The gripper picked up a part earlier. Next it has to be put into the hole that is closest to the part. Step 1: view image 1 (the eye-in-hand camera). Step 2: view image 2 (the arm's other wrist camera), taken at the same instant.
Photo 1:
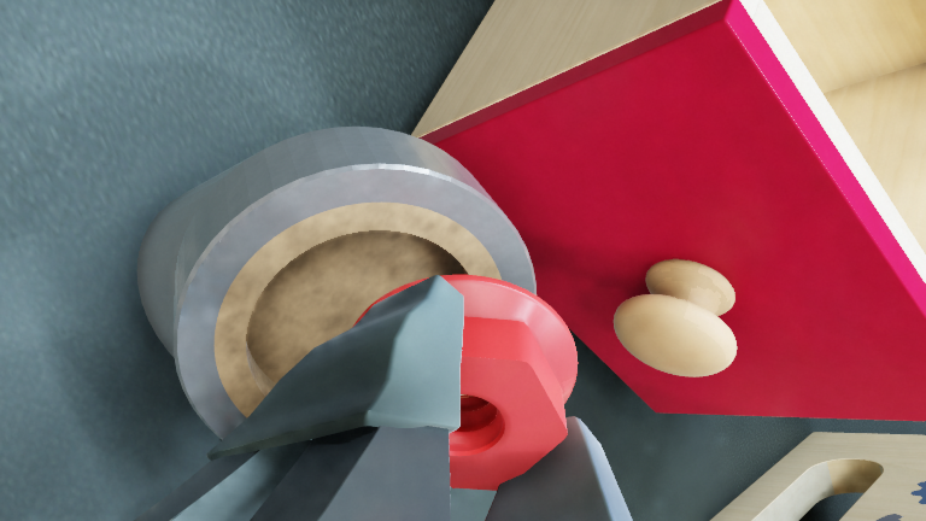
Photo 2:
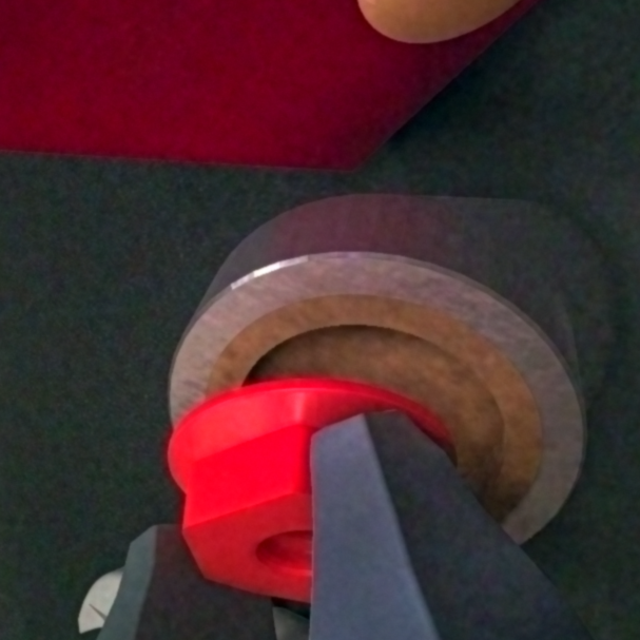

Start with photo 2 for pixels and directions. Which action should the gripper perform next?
Swing the part's rear end 12° to the left and 15° nearer to the camera, pivoting on its leading end. Shift the part 7 mm to the right and 10 mm further from the camera. Then slide it straight in.
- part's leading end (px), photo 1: (460, 364)
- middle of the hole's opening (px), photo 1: (368, 336)
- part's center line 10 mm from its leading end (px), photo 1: (459, 413)
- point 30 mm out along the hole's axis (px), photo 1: (411, 456)
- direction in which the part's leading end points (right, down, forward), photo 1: [0.01, -0.59, 0.81]
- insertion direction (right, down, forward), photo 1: [-0.30, -0.47, 0.83]
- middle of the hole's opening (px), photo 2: (367, 437)
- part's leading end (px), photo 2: (312, 458)
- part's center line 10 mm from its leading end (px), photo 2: (311, 534)
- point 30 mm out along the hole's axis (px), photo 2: (334, 610)
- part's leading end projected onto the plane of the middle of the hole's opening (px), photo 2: (334, 376)
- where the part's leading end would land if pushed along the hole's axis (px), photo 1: (431, 309)
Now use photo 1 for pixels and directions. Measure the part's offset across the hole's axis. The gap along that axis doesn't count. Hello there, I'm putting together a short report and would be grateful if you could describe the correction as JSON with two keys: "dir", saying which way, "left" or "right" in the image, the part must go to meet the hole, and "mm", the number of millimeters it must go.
{"dir": "left", "mm": 12}
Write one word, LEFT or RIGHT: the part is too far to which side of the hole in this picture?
RIGHT
